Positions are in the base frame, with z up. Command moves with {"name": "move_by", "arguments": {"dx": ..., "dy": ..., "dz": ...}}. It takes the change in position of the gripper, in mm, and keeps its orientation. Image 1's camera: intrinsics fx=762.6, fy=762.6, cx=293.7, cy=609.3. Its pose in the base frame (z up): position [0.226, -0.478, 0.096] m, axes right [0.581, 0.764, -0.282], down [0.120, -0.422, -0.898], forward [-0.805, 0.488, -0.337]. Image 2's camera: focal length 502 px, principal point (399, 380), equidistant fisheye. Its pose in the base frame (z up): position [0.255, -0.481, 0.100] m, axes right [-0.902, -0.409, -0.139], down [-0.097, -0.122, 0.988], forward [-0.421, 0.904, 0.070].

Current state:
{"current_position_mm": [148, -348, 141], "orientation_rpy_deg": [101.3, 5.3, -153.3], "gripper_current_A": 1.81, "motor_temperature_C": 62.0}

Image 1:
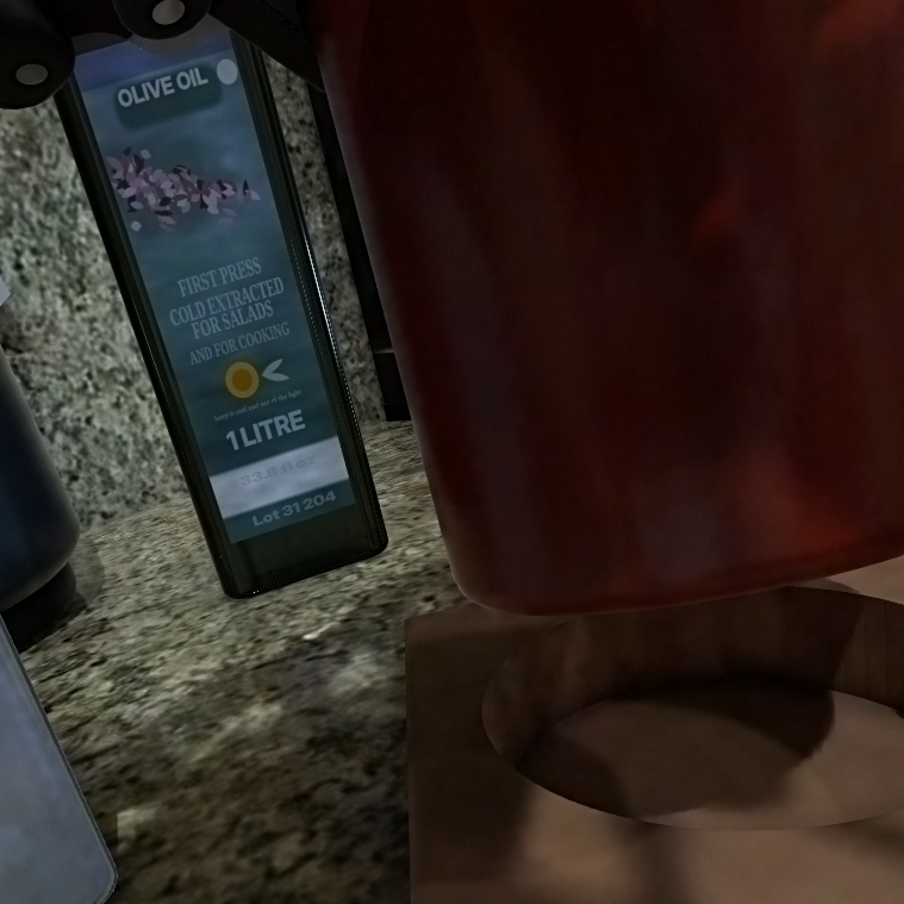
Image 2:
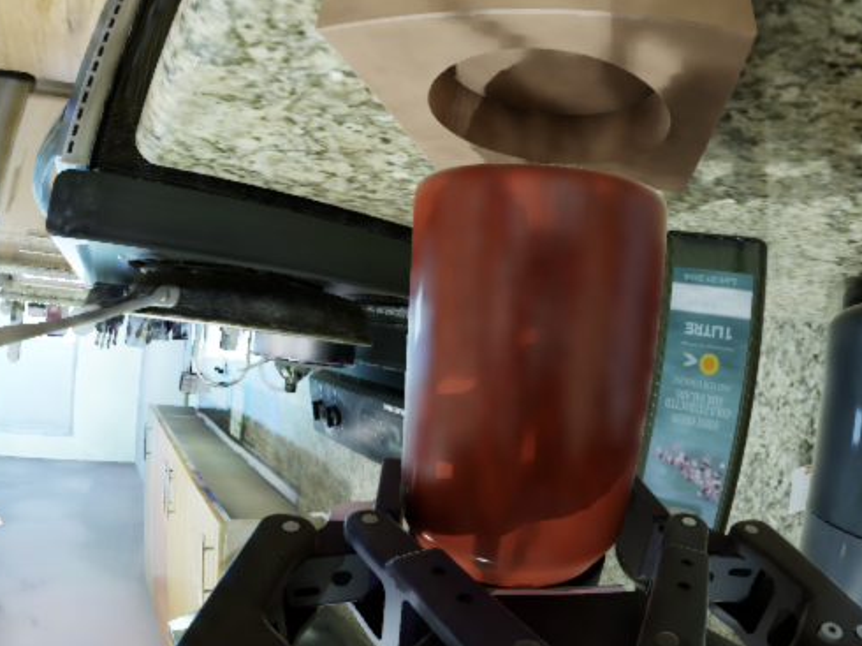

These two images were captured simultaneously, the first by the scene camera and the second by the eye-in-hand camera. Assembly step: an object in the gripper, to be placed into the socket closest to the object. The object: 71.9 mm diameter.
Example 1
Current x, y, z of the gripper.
[148, -348, 141]
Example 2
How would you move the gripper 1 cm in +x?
{"name": "move_by", "arguments": {"dx": 10, "dy": 0, "dz": 0}}
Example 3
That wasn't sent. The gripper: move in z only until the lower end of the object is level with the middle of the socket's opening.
{"name": "move_by", "arguments": {"dx": 0, "dy": 0, "dz": -23}}
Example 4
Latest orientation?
[101.3, 5.3, -153.3]
